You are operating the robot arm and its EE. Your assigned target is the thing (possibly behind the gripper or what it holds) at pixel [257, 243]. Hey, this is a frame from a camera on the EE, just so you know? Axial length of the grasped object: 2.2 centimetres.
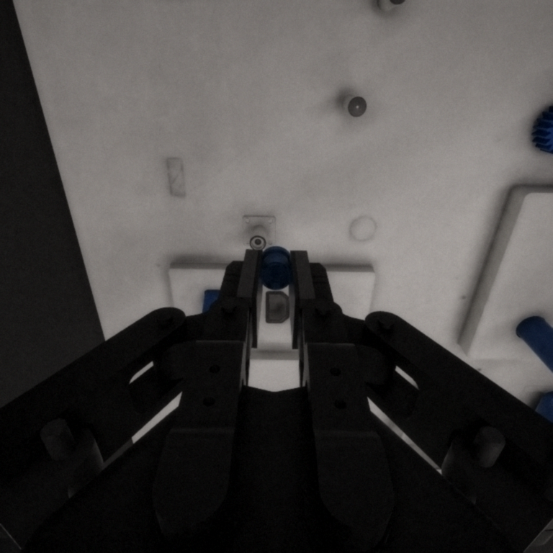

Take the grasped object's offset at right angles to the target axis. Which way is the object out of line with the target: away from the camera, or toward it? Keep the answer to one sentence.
It is out of line toward the camera.
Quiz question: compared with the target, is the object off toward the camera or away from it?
Toward it
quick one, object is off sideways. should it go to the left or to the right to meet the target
to the left
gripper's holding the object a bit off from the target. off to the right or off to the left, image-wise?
to the right
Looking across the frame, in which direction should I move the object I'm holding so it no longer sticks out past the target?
To the left.
